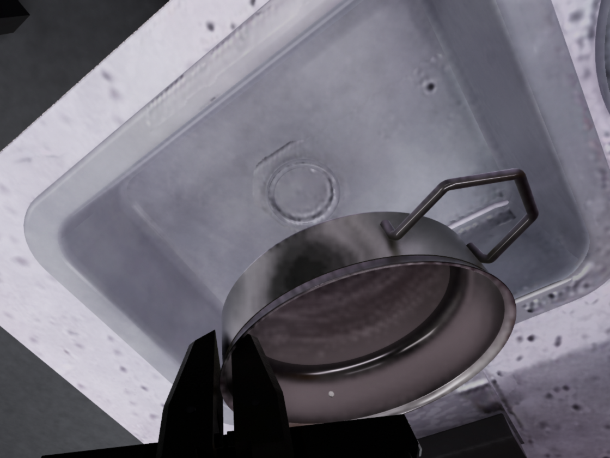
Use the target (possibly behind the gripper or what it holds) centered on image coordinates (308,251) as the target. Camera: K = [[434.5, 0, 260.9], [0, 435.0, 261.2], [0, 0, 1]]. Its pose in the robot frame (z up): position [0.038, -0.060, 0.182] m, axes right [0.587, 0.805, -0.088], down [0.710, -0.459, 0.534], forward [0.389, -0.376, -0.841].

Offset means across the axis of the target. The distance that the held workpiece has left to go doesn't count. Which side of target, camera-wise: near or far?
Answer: Near.
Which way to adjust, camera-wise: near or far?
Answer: Far.
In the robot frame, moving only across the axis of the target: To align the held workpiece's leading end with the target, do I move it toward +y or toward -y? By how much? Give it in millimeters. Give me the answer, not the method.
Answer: -y, 12.5 mm
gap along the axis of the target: 43.7 mm
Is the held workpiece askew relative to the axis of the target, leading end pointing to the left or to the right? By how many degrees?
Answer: left, 12°
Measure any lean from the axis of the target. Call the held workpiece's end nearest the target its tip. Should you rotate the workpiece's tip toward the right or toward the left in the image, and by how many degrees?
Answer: Toward the right, 12°
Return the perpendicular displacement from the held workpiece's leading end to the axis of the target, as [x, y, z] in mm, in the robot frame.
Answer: [-5.3, -12.5, 0.0]
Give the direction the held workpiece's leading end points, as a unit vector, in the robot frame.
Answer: [-0.32, -0.06, -0.95]
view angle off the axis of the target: 31°
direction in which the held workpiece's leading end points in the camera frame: [-0.15, -0.70, 0.70]
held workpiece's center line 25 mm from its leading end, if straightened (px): (348, 349)
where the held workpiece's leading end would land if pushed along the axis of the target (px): (336, 246)
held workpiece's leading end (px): (343, 304)
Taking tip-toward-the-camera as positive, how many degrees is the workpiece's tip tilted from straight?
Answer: 14 degrees
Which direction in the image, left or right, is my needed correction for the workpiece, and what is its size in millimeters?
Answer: Left, 13.5 mm
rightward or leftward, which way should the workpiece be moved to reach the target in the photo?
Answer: leftward
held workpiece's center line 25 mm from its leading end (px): (364, 359)
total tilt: 19°
